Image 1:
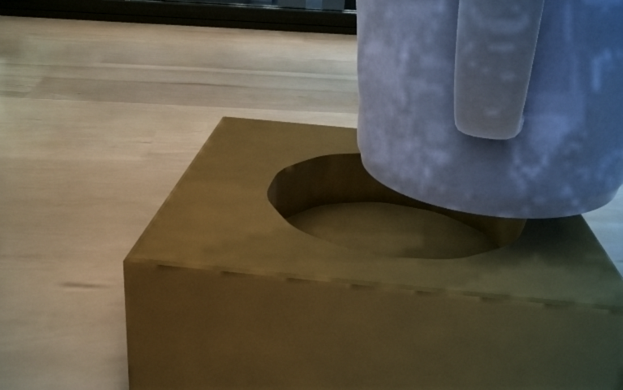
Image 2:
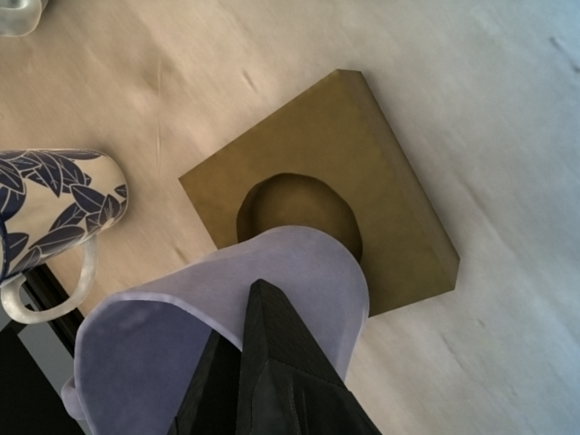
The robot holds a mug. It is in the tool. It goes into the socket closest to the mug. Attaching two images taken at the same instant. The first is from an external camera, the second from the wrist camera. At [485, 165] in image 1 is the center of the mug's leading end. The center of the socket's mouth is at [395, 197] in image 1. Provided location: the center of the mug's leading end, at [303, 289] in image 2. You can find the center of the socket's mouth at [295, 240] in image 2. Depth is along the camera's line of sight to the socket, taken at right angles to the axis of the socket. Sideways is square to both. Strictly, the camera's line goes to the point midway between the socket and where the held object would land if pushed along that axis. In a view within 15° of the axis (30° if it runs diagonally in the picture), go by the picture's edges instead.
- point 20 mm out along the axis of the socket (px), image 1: [403, 130]
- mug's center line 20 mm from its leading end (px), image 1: [495, 93]
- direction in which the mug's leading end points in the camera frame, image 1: [-0.04, 0.92, 0.40]
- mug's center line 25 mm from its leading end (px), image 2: [281, 311]
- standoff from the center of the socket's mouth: 12.8 mm
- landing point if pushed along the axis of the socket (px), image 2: [312, 279]
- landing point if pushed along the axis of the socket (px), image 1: [477, 207]

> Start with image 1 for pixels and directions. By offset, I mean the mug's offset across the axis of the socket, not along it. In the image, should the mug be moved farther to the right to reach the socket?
No

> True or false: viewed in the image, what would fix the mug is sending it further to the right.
False

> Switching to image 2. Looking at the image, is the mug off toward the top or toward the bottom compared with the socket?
It's off toward the bottom of the image.

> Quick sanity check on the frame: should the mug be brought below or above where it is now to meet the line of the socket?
Above
